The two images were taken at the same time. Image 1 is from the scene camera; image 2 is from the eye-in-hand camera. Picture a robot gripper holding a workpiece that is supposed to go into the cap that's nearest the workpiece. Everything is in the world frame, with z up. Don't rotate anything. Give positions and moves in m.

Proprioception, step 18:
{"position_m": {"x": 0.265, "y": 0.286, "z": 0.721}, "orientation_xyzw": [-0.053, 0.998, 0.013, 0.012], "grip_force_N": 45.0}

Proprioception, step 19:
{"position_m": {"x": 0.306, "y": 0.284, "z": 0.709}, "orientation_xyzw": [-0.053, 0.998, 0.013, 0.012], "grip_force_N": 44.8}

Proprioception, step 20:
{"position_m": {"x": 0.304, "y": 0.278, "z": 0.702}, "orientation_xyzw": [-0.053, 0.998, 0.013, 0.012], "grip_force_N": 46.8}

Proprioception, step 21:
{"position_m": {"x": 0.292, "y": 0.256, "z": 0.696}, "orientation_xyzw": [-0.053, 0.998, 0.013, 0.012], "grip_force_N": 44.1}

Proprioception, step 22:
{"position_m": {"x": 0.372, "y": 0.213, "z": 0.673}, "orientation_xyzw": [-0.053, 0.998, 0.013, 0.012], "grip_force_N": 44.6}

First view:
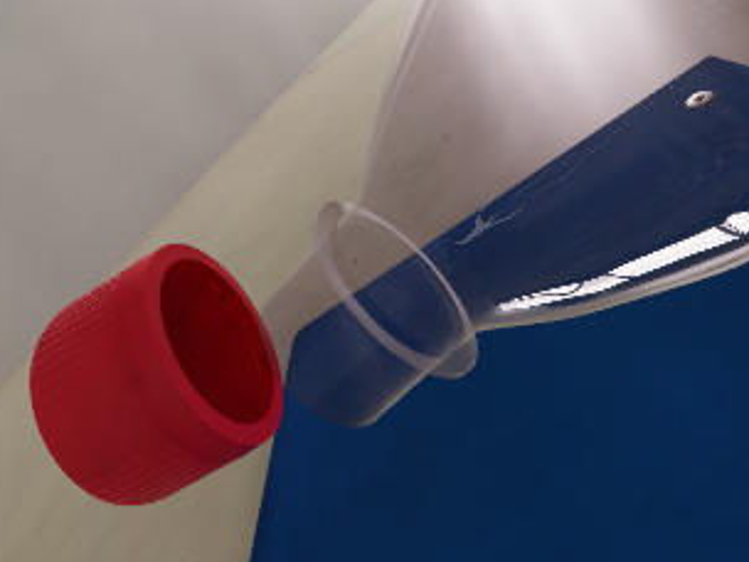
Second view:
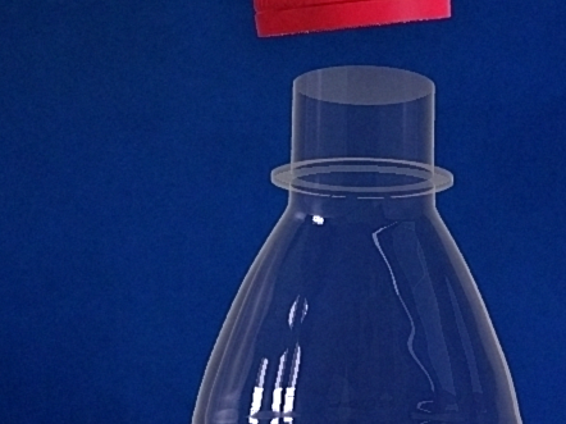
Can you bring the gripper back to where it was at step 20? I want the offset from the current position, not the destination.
{"x": -0.068, "y": 0.065, "z": 0.029}
